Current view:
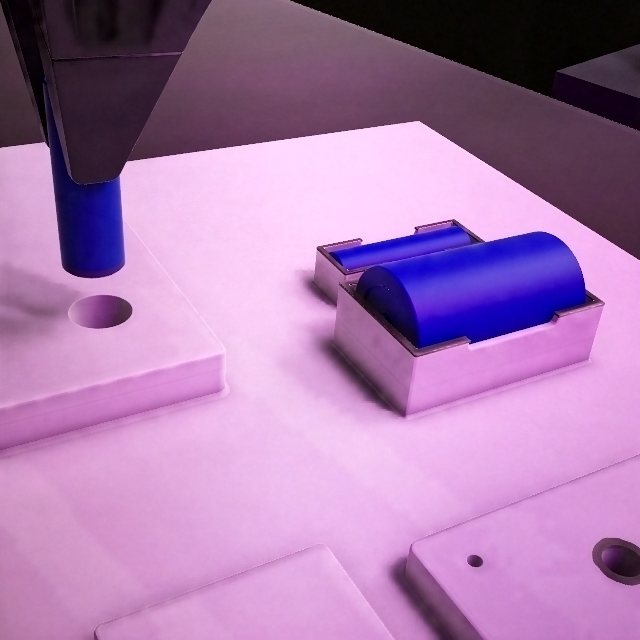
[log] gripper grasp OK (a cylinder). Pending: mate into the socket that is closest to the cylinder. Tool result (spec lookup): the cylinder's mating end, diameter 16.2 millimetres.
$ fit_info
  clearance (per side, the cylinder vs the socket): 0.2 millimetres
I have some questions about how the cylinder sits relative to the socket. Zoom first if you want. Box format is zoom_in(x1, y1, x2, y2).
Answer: zoom_in(0, 160, 240, 400)
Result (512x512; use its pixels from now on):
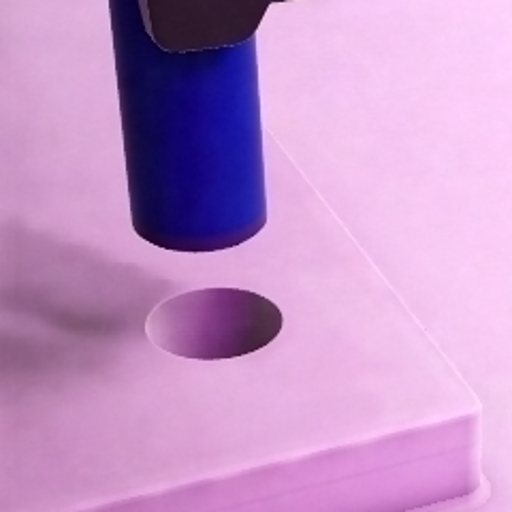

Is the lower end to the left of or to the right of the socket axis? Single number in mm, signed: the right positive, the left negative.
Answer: -0.9

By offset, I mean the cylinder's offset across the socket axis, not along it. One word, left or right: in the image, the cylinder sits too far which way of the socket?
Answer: left

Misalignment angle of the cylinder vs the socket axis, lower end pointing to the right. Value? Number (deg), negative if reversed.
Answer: 0

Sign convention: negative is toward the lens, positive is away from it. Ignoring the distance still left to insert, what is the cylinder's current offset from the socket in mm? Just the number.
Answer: -3.4

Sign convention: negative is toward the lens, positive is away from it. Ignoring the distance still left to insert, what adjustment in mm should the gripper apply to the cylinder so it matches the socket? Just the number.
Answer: 3.4
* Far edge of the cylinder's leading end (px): [198, 188]
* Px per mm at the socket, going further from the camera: 4.2
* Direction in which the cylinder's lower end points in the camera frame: [-0.07, 0.83, 0.55]
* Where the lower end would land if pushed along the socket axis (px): [207, 336]
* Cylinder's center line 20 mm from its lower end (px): [189, 71]
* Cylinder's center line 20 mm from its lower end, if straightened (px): [190, 71]
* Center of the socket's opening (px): [214, 321]
